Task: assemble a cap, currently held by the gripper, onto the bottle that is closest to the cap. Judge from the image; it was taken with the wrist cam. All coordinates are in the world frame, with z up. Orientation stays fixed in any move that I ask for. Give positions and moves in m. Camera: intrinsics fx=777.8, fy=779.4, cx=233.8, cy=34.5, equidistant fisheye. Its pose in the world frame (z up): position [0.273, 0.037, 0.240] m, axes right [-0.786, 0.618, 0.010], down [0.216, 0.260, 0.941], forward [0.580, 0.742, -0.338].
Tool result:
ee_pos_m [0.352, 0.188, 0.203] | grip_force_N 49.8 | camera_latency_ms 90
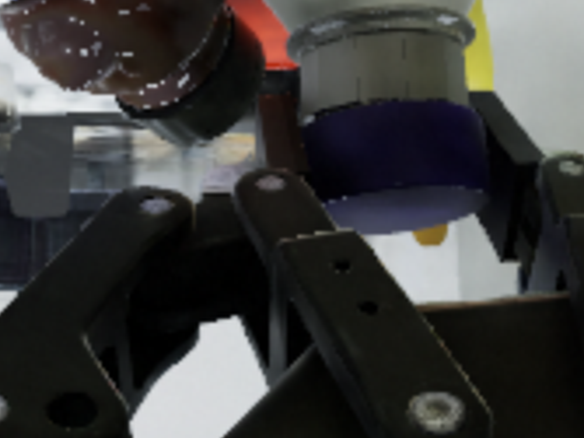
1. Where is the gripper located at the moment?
[0.352, 0.188, 0.203]
